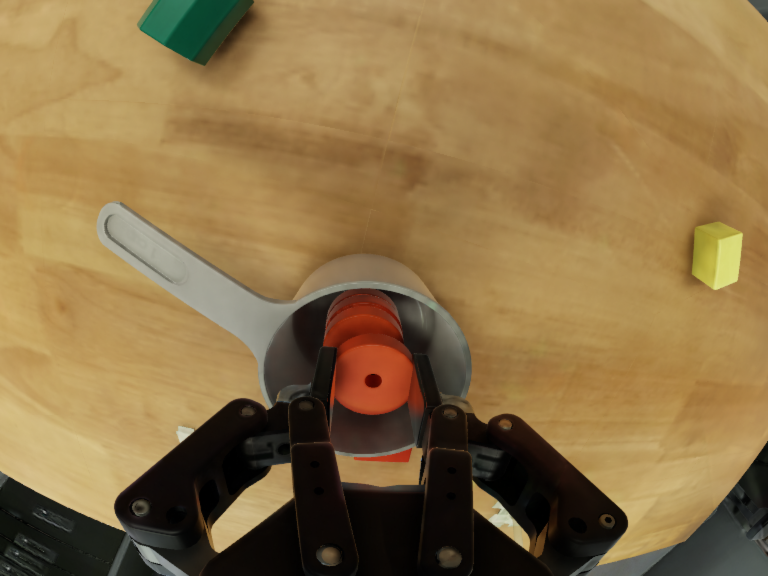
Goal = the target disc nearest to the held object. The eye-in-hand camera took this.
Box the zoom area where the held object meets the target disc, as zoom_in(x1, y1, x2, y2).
zoom_in(290, 270, 460, 440)
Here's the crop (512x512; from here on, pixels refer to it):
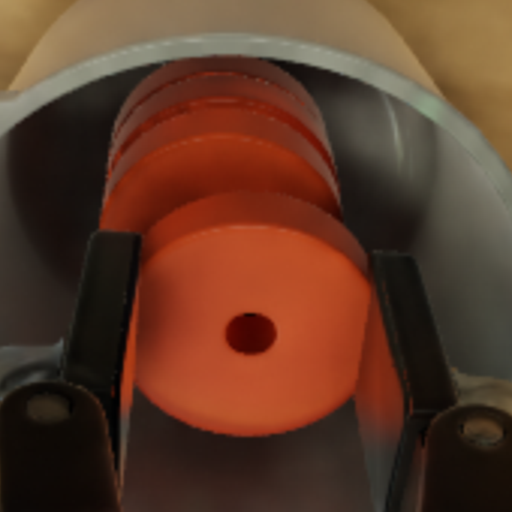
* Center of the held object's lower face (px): x=248, y=298
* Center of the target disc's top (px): x=222, y=246
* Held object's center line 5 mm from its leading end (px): x=249, y=317
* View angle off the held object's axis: 34 deg
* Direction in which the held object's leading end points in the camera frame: [-0.04, -0.38, 0.92]
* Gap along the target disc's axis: 7.5 mm
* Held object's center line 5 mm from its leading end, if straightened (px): x=249, y=317
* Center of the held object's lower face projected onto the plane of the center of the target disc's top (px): x=247, y=271
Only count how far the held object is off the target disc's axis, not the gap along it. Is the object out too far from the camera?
Yes
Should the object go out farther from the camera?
No
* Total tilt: 2 deg
